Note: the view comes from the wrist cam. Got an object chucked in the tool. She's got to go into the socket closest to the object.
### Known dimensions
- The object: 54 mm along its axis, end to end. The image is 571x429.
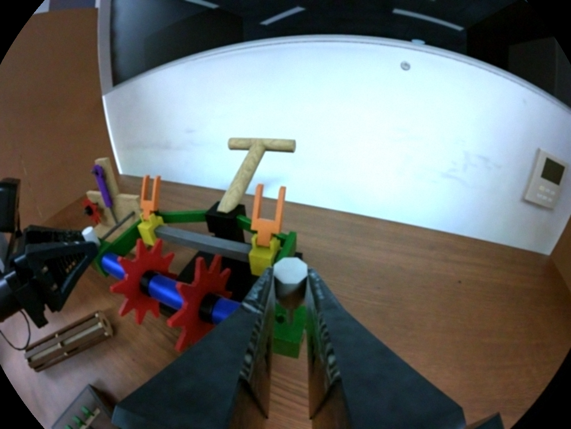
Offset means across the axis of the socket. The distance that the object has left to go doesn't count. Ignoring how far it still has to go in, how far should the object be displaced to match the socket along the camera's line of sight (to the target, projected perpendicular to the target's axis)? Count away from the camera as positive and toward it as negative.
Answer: +6.3 mm
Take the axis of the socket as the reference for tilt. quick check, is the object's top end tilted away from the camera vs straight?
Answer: no
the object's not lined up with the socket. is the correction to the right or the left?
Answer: to the left
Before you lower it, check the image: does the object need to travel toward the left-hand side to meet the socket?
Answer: Yes
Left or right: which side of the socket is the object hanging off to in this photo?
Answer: right
